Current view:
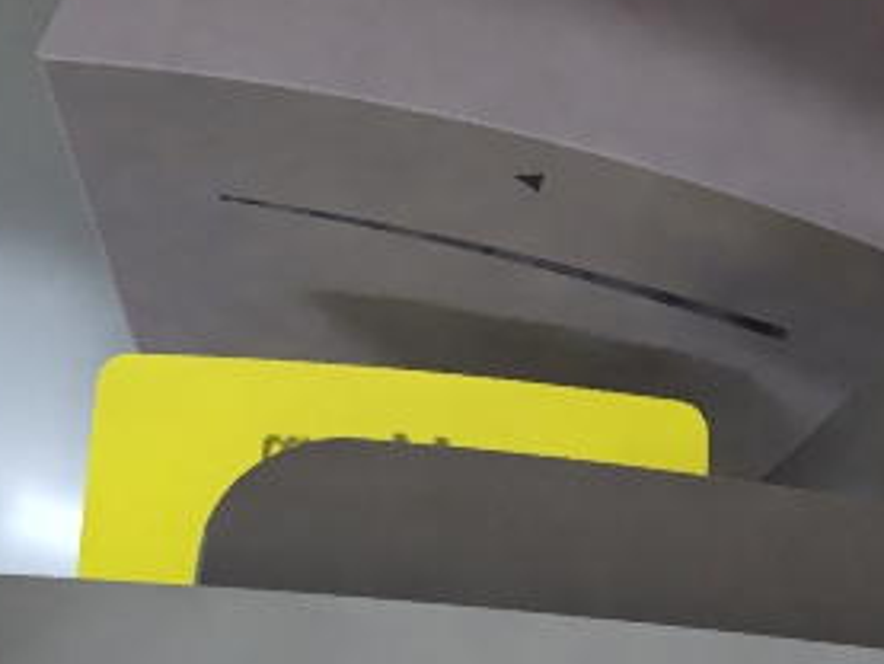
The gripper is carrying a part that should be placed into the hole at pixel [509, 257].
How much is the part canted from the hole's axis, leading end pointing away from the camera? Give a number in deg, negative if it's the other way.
-9
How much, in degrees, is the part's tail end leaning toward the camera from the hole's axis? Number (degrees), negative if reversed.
-9
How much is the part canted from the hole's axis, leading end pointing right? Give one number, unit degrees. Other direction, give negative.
-9
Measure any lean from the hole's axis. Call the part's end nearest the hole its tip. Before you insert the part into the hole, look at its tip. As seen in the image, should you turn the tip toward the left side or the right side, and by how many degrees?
The right side, 9 degrees
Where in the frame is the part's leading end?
(408,370)
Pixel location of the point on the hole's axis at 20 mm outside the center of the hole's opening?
(481,389)
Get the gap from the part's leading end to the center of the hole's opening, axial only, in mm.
19.7
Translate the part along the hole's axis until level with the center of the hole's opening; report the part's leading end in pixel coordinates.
(439,241)
